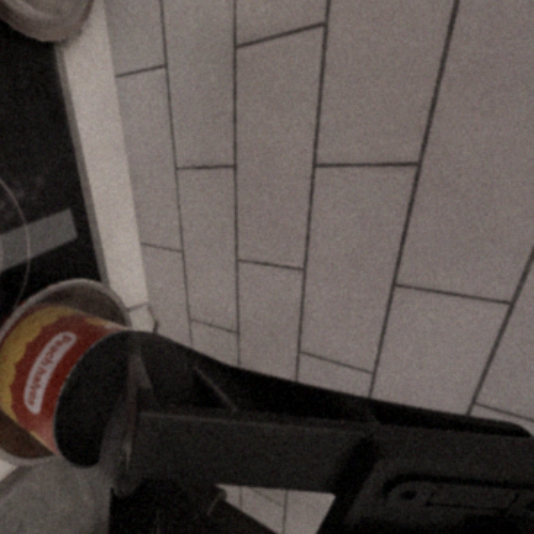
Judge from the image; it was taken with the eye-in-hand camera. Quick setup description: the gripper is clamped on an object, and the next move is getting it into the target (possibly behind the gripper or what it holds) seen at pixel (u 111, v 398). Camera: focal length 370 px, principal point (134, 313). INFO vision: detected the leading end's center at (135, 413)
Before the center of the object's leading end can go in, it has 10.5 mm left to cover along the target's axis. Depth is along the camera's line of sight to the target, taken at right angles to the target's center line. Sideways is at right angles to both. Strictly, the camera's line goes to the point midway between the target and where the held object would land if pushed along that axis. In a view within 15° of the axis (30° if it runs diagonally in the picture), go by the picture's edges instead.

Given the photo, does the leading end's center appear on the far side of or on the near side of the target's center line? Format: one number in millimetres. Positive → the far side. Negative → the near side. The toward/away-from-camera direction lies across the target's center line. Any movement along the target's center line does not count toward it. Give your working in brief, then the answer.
Leading end at (135, 413), target at (111, 398)
Gap along the axis ≈ 10.5 mm
Pushed straight in, it lands at (118, 404)
Its miss has a component of 9.4 px to the far side
Scale that way ≈ 1.31 px/mm
Offset = 9.4 / 1.31 = 7.2 mm
Answer: 7.2
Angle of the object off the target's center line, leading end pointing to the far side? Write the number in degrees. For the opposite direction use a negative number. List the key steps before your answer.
If it were straight, the object would be seen about 57° from end-on
It's seen about 73° from end-on
Its back end leans 73 - 57 = 16° to the far side, so its leading end points to the near side
Answer: -16
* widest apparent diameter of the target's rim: 143 px
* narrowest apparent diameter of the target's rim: 86 px
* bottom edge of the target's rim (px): (75, 464)
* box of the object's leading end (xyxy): [97, 348, 165, 481]
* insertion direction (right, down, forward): [-0.74, -0.24, 0.63]
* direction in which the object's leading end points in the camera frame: [-0.87, -0.30, 0.38]
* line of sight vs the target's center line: 53°
